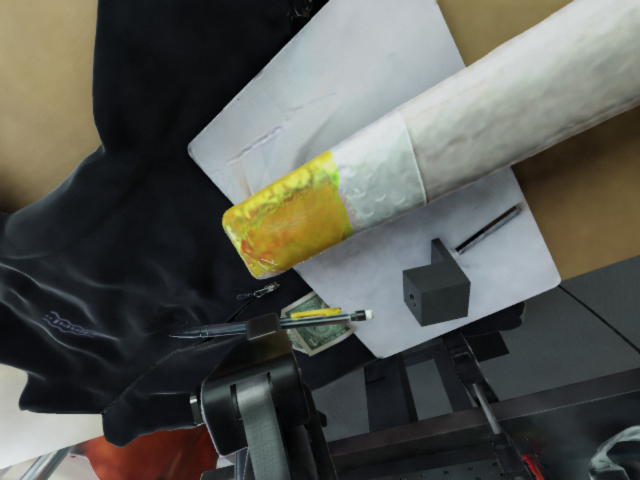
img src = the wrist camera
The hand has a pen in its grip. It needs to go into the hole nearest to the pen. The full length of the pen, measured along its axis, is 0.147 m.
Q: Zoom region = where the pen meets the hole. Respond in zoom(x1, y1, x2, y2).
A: zoom(300, 220, 450, 370)
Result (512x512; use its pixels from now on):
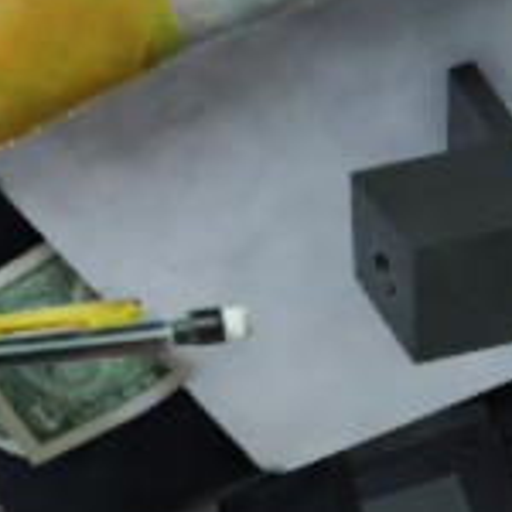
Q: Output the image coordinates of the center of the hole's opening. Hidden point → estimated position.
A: (384, 273)
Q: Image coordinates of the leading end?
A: (248, 321)
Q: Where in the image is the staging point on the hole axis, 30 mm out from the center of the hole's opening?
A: (248, 303)
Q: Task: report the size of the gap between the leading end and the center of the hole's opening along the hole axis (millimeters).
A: 32
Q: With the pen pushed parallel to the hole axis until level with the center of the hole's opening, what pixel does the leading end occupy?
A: (396, 288)
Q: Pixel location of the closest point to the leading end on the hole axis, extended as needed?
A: (241, 305)
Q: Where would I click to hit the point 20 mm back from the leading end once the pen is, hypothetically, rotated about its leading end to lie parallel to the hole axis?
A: (154, 342)
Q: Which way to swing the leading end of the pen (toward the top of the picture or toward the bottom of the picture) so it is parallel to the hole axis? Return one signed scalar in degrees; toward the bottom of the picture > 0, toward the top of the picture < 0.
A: -6
